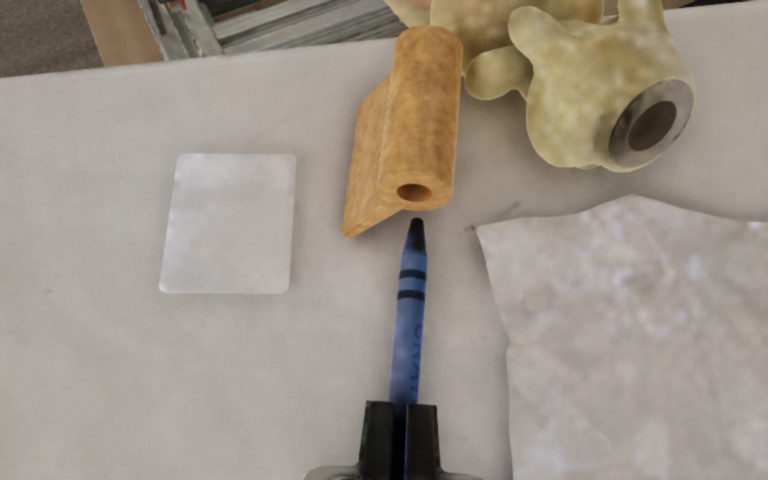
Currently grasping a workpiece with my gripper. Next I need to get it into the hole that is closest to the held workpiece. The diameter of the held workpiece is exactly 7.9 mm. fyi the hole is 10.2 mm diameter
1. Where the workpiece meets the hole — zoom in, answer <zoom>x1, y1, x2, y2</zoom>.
<zoom>310, 140, 500, 330</zoom>
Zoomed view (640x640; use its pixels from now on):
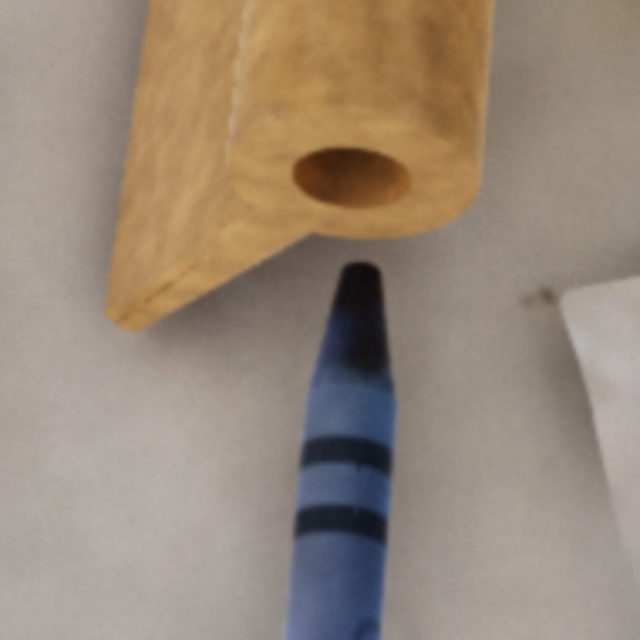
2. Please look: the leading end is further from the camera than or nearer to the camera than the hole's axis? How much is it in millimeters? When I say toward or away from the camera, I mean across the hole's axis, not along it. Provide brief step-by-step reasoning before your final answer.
Leading end at (361, 267), hole at (351, 178)
Gap along the axis ≈ 4.0 mm
Pushed straight in, it lands at (365, 226)
Its miss has a component of 46.6 px further from the camera
Scale that way ≈ 5.68 px/mm
Offset = 46.6 / 5.68 = 8.2 mm
So: 8.2 mm further
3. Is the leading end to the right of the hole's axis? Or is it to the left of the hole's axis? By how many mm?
1.5 mm right
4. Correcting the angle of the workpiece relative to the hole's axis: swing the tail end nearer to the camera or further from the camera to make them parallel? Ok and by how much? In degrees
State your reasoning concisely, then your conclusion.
If it were straight, the workpiece would be seen about 62° from end-on
It's seen about 65° from end-on
Its tail end leans 65 - 62 = 3° further from the camera, so its leading end points nearer to the camera
So: 3° nearer
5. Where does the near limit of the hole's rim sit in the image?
(354, 147)
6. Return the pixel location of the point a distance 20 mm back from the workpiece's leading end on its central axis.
(344, 485)
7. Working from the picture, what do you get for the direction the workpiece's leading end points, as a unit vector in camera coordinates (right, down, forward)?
[0.09, -0.92, 0.39]
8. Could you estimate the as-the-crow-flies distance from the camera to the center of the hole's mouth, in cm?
20.6 cm
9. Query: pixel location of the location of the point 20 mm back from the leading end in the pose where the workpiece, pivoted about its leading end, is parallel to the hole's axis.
(341, 480)
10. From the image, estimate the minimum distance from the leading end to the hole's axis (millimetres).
8.4
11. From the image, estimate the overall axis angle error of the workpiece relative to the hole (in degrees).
3
